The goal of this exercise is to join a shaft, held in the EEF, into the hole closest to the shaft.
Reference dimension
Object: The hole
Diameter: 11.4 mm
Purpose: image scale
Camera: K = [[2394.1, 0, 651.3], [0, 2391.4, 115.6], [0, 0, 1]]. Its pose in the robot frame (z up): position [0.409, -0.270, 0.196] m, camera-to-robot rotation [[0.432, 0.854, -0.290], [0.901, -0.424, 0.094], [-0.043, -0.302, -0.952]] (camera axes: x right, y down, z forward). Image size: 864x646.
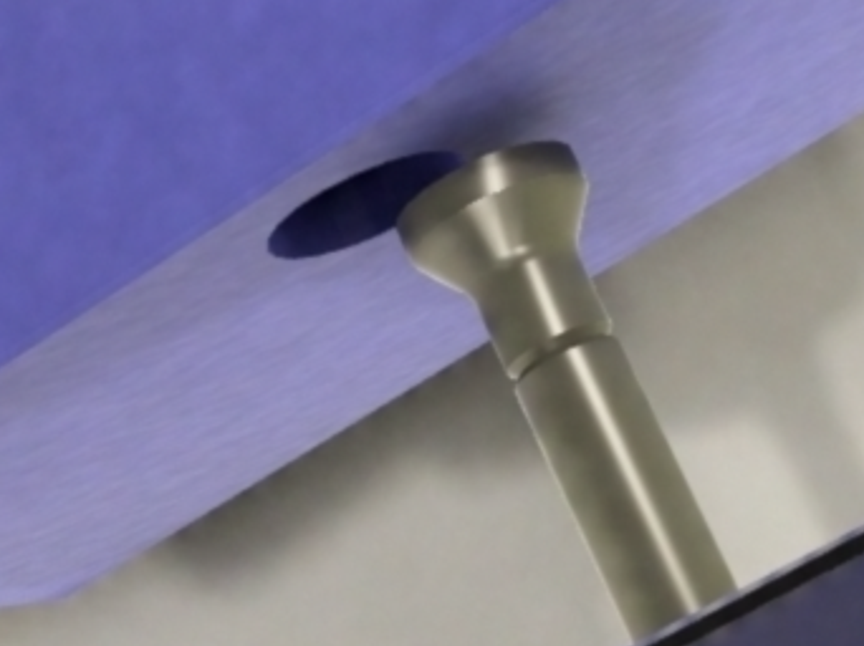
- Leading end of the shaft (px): (481, 182)
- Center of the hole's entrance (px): (367, 206)
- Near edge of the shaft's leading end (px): (469, 152)
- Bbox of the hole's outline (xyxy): [266, 150, 465, 259]
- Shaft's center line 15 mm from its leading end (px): (600, 435)
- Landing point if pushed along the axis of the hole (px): (467, 154)
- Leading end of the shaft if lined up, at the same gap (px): (380, 234)
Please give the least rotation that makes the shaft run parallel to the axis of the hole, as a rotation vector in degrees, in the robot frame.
[0, 2, 0]
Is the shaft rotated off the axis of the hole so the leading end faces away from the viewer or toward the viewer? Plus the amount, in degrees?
2 degrees away
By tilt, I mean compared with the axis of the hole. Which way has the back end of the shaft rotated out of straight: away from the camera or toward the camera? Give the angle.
Toward the camera, 2°
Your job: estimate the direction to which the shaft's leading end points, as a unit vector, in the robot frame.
[-1.00, 0.01, -0.03]
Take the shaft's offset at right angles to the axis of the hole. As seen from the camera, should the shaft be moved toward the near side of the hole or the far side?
far
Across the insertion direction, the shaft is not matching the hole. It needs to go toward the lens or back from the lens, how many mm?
Back from the lens, 0.8 mm.
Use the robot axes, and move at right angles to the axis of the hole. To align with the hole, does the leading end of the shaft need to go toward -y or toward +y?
-y
